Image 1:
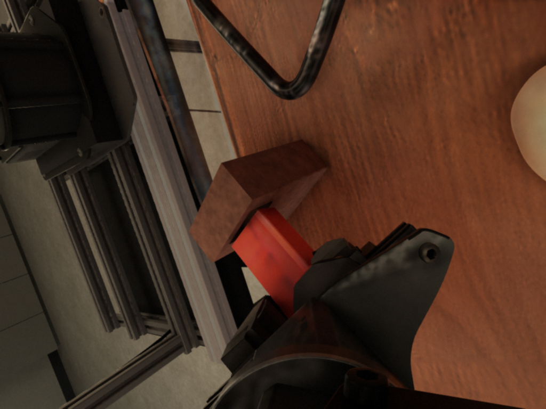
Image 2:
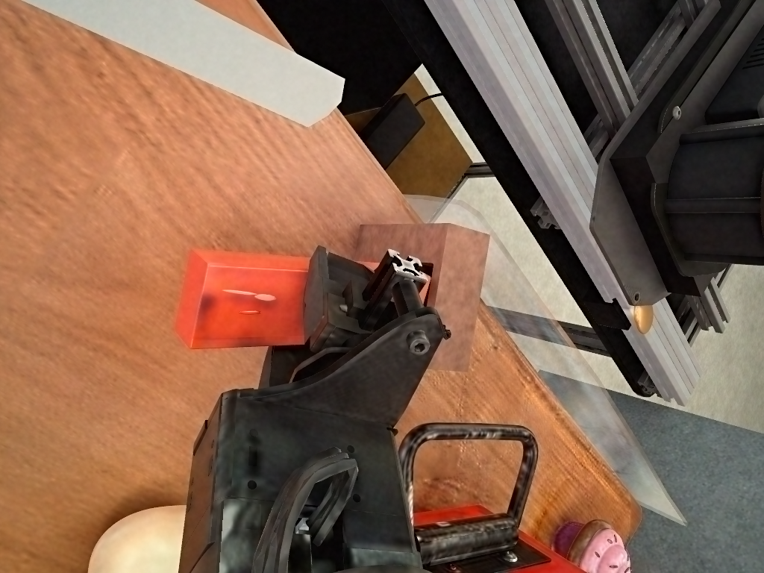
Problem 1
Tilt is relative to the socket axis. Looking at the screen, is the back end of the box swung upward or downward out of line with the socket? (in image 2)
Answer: downward
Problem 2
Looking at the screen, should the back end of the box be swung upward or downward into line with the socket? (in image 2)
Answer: upward
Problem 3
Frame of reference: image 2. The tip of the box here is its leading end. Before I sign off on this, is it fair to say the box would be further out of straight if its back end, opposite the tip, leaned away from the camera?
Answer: No
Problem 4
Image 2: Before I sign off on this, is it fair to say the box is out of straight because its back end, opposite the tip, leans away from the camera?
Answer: No
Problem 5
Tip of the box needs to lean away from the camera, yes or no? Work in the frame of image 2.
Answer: No
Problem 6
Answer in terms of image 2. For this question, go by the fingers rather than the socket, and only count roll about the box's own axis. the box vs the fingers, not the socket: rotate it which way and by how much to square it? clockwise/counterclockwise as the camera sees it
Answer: clockwise, 20°
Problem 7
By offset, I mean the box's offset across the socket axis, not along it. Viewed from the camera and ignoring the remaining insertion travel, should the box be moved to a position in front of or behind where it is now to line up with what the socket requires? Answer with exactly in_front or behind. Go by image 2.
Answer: behind
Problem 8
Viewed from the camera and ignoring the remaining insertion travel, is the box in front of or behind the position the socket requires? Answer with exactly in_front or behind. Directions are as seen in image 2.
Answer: in_front
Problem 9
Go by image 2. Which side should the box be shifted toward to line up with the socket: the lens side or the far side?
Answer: the far side
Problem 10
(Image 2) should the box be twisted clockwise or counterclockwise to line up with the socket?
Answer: counterclockwise
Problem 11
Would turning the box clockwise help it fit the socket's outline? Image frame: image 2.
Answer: No.
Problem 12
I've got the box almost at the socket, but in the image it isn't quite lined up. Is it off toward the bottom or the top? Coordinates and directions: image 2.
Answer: bottom
